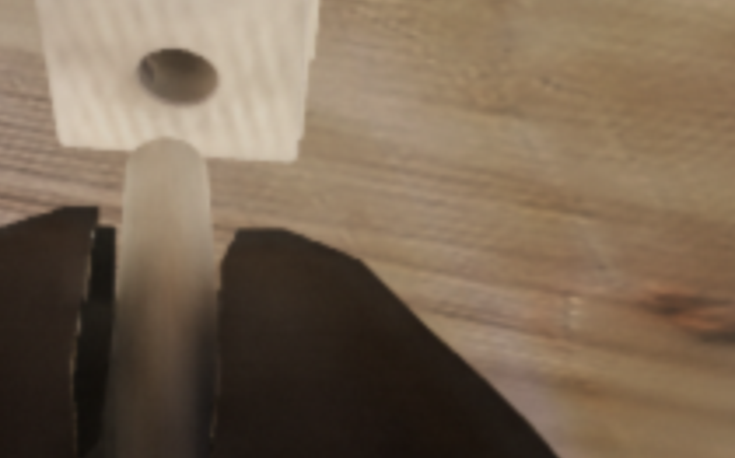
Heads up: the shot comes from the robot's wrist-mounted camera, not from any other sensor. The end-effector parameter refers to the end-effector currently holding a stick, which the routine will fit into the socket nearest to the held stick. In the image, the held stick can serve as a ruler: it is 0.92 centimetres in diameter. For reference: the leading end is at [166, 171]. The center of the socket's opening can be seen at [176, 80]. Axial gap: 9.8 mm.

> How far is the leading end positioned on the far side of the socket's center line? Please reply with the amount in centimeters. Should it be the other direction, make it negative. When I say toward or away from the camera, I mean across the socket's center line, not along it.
0.45
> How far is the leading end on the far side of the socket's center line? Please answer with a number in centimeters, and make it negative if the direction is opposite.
0.45
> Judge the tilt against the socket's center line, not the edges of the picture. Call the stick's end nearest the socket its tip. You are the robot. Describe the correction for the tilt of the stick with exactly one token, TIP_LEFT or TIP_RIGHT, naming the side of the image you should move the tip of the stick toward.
TIP_RIGHT
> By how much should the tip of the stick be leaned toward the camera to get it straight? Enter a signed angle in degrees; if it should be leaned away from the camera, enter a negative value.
21°
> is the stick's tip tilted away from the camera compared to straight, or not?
yes
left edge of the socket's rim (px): [135, 74]
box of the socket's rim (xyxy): [135, 51, 217, 107]
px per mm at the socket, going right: 8.5
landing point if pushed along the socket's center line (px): [175, 105]
